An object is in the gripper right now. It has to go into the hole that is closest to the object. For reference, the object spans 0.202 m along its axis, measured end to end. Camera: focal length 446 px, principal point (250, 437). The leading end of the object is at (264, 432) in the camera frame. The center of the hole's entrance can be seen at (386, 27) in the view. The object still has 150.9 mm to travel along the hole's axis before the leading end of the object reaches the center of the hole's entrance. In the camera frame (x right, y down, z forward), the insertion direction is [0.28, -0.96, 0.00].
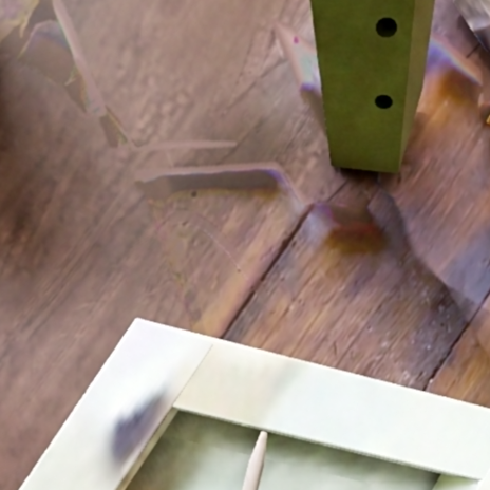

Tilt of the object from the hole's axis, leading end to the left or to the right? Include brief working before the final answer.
Leading end at (264, 432)
10 mm back along its center line: (258, 459)
If it were straight, that would be at (256, 458)
The difference has a component of 1.4 px to the right
At about 2.78 px/mm, that's 1.4 / 2.78 = 0.5 mm
Its back end leans asin(0.5 / 10) = 3° that way, so its leading end points to the left
Final answer: left

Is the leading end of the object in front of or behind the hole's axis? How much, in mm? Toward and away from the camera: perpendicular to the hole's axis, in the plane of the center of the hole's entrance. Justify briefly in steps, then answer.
Leading end at (264, 432), hole at (386, 27)
Gap along the axis ≈ 150.9 mm
Pushed straight in, it lands at (381, 26)
Its miss has a component of 0.5 px away from the viewer
Scale that way ≈ 2.69 px/mm
Offset = 0.5 / 2.69 = 0.2 mm
Final answer: 0.2 mm behind

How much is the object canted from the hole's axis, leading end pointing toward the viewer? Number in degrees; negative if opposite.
4
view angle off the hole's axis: 46 degrees
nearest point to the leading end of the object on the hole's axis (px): (269, 433)
